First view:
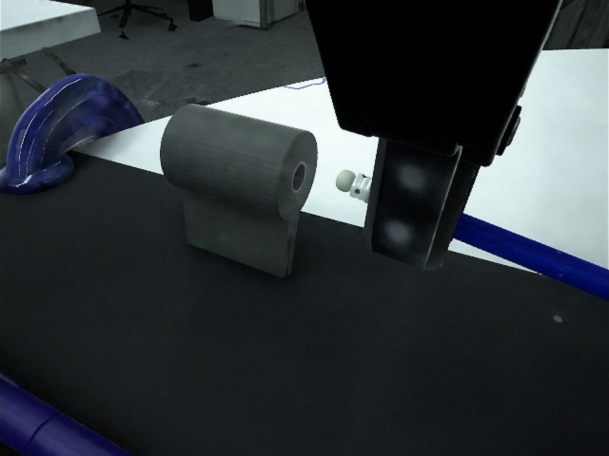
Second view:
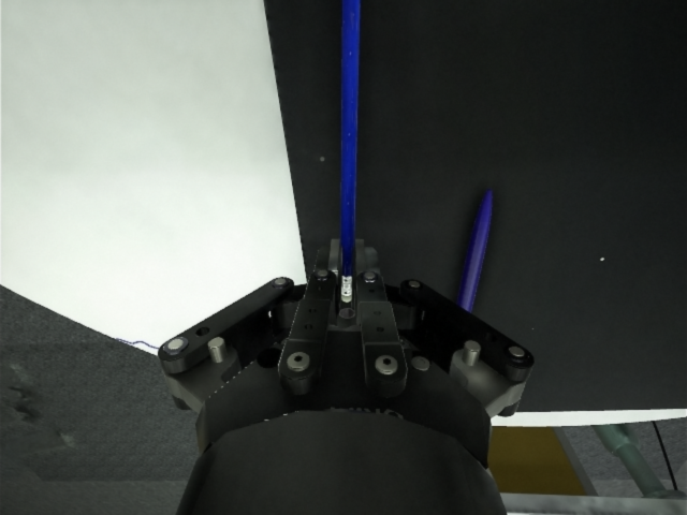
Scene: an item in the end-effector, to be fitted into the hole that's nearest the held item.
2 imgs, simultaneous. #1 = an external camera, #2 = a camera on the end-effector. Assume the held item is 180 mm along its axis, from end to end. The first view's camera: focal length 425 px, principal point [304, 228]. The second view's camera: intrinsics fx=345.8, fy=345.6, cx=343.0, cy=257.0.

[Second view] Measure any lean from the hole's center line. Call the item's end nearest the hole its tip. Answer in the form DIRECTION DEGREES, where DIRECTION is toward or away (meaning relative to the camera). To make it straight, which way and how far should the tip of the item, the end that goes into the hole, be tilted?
away 7

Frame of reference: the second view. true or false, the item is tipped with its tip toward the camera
true

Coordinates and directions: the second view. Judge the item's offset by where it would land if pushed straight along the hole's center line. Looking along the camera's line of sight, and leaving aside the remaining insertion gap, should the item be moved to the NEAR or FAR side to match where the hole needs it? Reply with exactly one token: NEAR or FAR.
FAR
